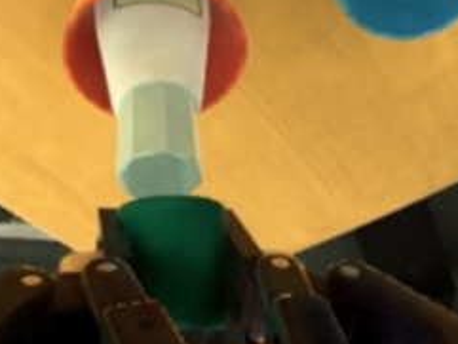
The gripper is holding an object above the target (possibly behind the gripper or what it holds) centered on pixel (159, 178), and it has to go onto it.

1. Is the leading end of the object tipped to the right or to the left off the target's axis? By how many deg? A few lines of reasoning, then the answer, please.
Leading end at (171, 207)
30 mm back along its center line: (171, 302)
If it were straight, that would be at (174, 292)
The difference has a component of 2.6 px to the left
At about 3.39 px/mm, that's 2.6 / 3.39 = 0.8 mm
Its tail end leans asin(0.8 / 30) = 2° that way, so its leading end points to the right
=> Right, 2°

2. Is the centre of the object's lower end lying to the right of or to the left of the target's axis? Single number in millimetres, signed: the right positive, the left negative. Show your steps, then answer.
Leading end at (171, 207), target at (159, 178)
Gap along the axis ≈ 12.1 mm
Pushed straight on, it lands at (170, 177)
Its miss has a component of 10.5 px to the right
Scale that way ≈ 3.02 px/mm
Offset = 10.5 / 3.02 = 3.5 mm
=> 3.5

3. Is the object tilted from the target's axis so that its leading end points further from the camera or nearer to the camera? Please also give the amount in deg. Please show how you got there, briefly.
If it were straight, the object would be seen about 54° from end-on
It's seen about 77° from end-on
Its tail end leans 77 - 54 = 23° further from the camera, so its leading end points nearer to the camera
=> Nearer, 23°

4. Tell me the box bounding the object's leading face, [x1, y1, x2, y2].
[117, 193, 226, 218]

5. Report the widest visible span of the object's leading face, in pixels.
109 px

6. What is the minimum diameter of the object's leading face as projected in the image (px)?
26 px

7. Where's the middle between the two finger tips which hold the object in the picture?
(162, 234)
